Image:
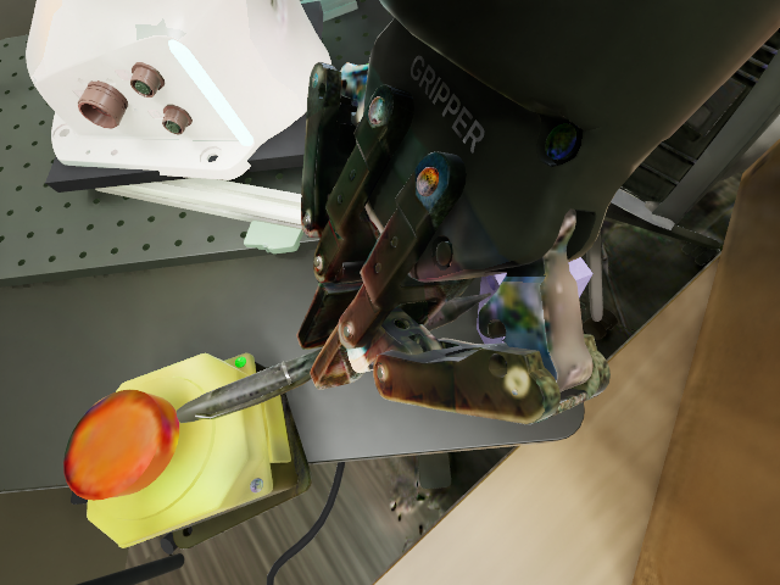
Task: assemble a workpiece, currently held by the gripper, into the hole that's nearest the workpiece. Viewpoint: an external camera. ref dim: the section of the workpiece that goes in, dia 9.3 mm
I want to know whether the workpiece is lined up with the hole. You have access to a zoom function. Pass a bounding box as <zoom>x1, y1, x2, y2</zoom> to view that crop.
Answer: <zoom>410, 240, 540, 370</zoom>
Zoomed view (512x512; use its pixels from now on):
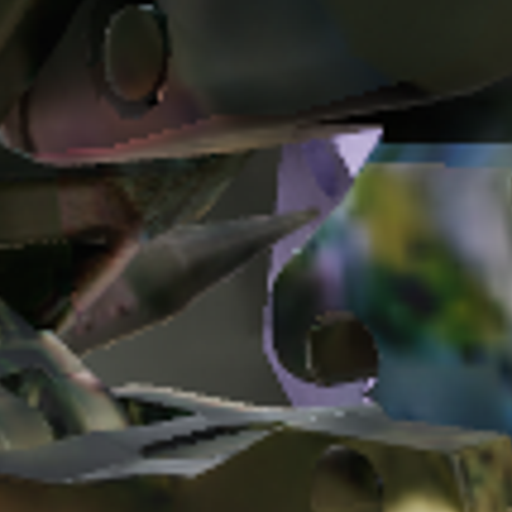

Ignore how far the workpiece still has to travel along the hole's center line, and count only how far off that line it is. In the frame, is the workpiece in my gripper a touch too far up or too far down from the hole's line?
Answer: down

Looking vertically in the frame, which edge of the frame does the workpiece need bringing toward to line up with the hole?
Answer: The top edge
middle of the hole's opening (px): (317, 158)
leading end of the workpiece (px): (317, 211)
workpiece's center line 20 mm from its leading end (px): (168, 269)
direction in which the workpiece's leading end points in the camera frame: [0.92, -0.34, 0.21]
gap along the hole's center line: 2.8 mm
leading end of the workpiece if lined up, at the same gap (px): (296, 167)
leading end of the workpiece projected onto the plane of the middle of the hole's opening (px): (339, 203)
